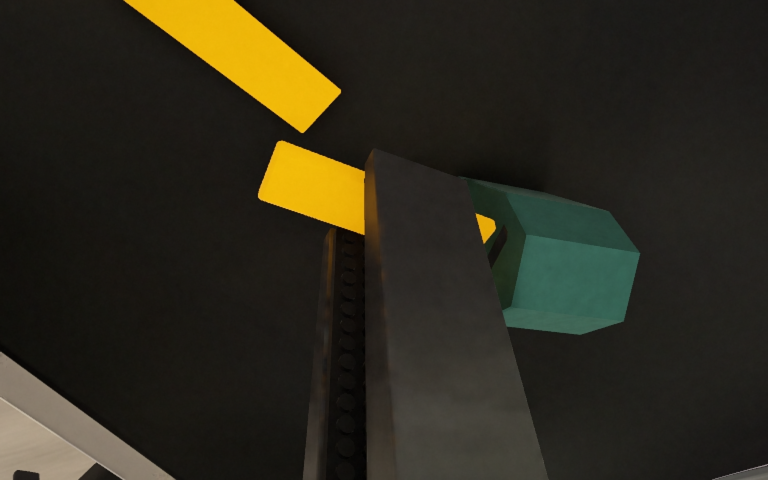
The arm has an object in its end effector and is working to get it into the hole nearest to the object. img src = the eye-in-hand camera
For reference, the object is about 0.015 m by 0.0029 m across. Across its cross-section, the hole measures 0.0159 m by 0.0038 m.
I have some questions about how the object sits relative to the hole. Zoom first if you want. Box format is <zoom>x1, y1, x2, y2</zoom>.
<zoom>180, 90, 570, 480</zoom>
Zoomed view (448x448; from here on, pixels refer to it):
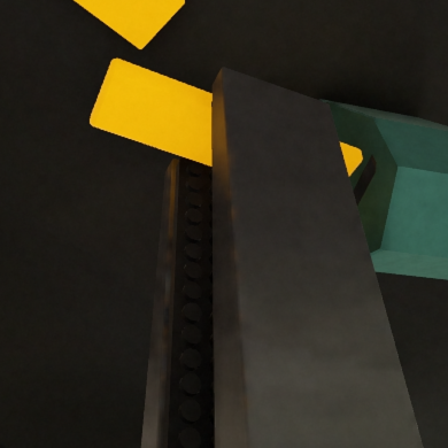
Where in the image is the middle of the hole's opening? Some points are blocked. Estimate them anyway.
(357, 193)
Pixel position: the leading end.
(344, 180)
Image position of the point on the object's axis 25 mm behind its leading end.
(231, 140)
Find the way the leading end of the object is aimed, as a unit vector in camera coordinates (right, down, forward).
[0.91, 0.31, 0.28]
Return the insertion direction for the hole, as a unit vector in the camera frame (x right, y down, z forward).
[0.95, 0.14, 0.26]
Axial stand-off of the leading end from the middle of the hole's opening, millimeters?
3.5 mm
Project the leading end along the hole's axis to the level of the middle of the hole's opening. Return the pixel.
(359, 182)
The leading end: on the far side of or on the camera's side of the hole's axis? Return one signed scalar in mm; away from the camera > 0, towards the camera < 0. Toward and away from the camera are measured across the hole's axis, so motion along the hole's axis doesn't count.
-0.2
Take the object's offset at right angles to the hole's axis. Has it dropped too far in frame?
No
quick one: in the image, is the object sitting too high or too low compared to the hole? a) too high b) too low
a
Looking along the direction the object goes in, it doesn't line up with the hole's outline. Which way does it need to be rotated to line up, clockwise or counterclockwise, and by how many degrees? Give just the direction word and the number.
counterclockwise 7
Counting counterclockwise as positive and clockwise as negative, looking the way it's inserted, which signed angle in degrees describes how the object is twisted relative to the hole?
-7°
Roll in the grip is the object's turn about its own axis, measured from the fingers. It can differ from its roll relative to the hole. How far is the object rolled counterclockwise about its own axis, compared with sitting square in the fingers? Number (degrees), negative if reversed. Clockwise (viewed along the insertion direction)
2
